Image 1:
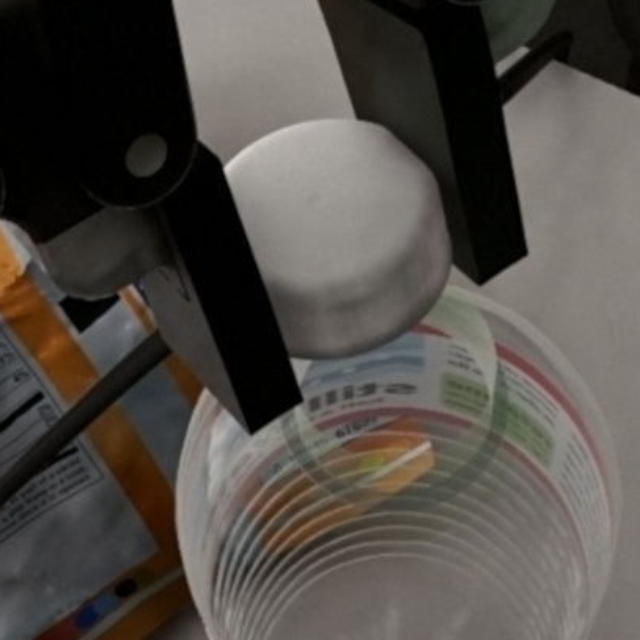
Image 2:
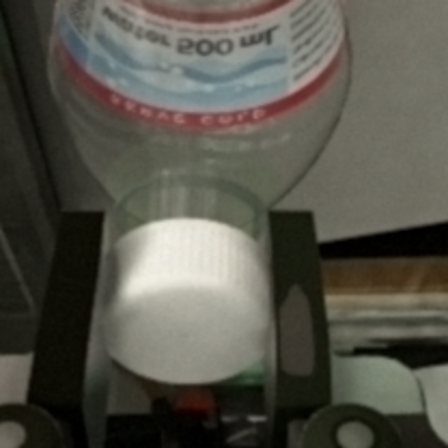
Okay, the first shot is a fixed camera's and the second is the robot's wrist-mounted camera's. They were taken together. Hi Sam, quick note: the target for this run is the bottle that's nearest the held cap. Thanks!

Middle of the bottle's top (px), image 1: [393, 397]
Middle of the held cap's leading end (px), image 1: [334, 264]
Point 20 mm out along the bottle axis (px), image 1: [390, 328]
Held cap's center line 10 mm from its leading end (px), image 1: [318, 207]
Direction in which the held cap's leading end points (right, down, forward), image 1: [0.19, 0.64, 0.74]
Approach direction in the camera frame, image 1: [0.06, 0.46, 0.88]
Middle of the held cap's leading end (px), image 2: [187, 280]
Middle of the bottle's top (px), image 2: [190, 223]
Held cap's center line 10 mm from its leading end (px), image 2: [186, 331]
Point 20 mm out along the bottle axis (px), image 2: [185, 325]
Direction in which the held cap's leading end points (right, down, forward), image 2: [0.01, -0.76, 0.64]
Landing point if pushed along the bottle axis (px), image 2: [192, 188]
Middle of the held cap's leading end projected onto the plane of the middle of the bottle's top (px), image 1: [340, 327]
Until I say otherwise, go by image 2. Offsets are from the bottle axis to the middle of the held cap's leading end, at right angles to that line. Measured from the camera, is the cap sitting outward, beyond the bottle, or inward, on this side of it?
Inward
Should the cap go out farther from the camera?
Yes
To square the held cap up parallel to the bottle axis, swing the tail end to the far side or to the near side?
Far side
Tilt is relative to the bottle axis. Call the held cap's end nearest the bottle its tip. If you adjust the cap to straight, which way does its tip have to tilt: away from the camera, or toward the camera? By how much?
Toward the camera, 15.0 degrees
